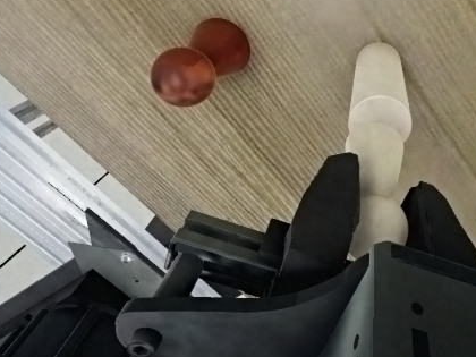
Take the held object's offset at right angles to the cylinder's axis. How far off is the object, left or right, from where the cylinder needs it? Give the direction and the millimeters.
2.5 mm left
